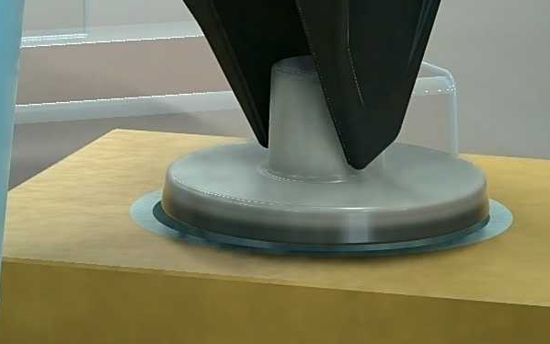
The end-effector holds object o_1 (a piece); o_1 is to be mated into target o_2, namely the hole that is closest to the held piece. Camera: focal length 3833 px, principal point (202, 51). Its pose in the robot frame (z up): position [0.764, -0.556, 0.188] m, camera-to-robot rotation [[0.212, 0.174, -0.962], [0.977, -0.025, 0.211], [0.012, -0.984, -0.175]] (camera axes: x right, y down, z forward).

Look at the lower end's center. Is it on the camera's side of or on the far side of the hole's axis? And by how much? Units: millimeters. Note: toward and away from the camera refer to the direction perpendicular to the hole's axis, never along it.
Camera's side, 13.8 mm

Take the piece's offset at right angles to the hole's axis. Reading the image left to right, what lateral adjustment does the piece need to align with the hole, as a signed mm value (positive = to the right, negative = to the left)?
-0.8 mm

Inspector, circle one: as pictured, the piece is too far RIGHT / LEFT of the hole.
Right

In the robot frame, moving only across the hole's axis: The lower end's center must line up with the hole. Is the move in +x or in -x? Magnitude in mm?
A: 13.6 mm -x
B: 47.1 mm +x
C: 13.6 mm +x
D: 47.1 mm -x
A

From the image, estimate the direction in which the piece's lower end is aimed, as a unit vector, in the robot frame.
[-0.02, 0.00, -1.00]

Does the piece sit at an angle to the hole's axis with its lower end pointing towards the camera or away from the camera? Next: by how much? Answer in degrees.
Away, 1.1°

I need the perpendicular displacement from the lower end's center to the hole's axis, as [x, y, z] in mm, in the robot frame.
[-13.6, 2.6, 0.0]

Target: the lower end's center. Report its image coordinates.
(325, 205)

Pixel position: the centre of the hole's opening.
(321, 212)

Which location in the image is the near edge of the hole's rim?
(320, 251)

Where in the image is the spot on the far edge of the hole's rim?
(321, 178)

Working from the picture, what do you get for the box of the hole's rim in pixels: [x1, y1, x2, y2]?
[152, 177, 489, 251]

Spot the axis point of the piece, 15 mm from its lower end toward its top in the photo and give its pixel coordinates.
(326, 127)

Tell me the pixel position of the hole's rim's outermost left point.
(152, 209)

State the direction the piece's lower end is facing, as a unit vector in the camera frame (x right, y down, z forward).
[-0.01, 0.98, 0.19]

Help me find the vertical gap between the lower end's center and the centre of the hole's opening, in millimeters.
4.4 mm

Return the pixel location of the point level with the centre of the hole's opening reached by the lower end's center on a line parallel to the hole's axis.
(324, 228)

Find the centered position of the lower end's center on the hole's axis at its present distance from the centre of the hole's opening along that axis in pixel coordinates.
(321, 190)

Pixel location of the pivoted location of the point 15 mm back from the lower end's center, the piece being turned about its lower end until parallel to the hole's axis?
(326, 127)
